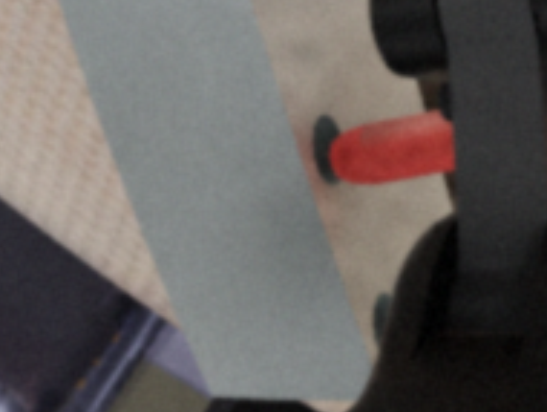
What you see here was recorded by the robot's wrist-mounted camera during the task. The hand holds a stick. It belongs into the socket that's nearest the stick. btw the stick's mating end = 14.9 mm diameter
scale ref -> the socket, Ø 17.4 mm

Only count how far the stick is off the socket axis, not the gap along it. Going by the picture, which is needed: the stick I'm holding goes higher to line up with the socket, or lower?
higher
